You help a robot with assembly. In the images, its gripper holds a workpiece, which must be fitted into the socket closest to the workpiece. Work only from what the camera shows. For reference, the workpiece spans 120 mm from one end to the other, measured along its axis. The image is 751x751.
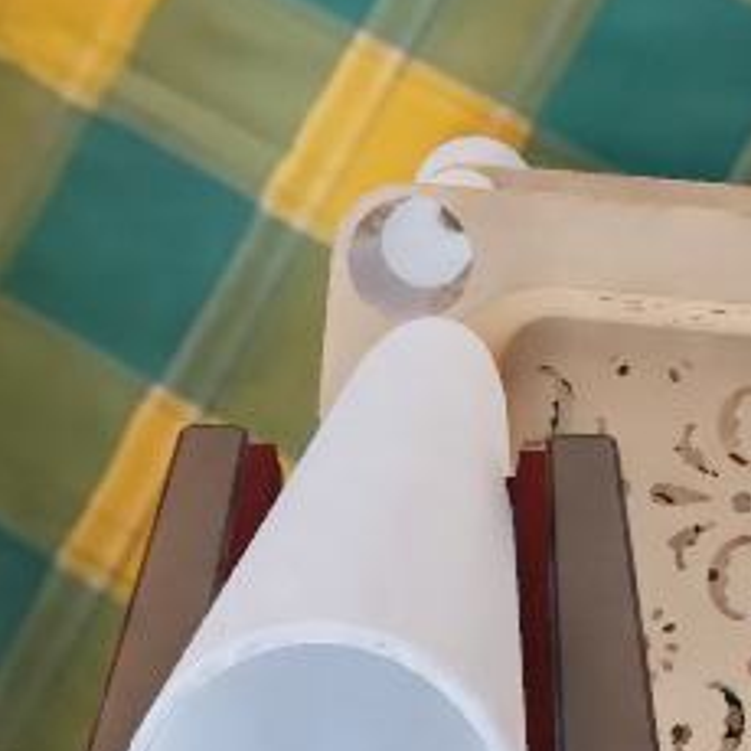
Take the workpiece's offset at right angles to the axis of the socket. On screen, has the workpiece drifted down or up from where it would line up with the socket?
Down
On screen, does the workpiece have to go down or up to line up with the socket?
Up
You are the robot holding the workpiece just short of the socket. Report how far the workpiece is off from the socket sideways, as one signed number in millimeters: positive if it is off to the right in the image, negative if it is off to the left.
+4.4 mm
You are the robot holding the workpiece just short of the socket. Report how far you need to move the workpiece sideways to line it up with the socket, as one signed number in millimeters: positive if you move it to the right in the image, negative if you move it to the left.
-4.4 mm
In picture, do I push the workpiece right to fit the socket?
No
